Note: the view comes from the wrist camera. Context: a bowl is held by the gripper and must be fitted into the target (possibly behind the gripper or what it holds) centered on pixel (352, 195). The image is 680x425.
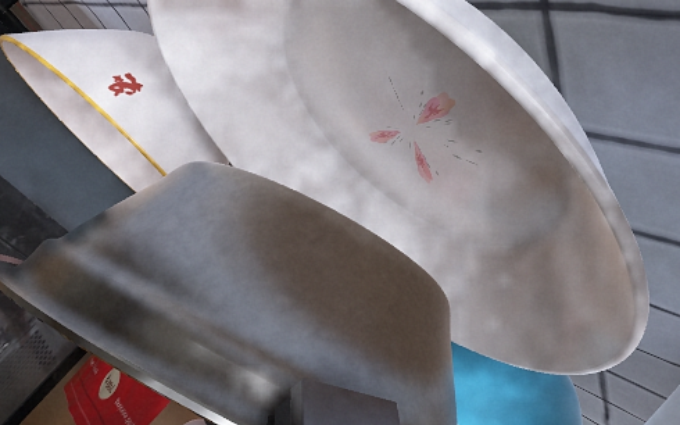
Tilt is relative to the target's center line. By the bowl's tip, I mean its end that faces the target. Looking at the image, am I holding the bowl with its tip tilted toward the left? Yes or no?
Yes
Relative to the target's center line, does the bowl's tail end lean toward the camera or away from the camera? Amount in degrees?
Away, 3 degrees
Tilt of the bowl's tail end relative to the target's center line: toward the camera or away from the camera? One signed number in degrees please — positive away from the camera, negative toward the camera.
+3
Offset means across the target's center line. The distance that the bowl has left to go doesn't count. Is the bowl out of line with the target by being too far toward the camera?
No
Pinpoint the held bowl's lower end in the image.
[314, 238]
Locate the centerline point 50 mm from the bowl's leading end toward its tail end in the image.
[245, 369]
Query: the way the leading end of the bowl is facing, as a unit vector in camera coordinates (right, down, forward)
[0.46, -0.86, 0.23]
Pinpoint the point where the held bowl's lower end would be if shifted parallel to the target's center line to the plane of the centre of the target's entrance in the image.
[346, 202]
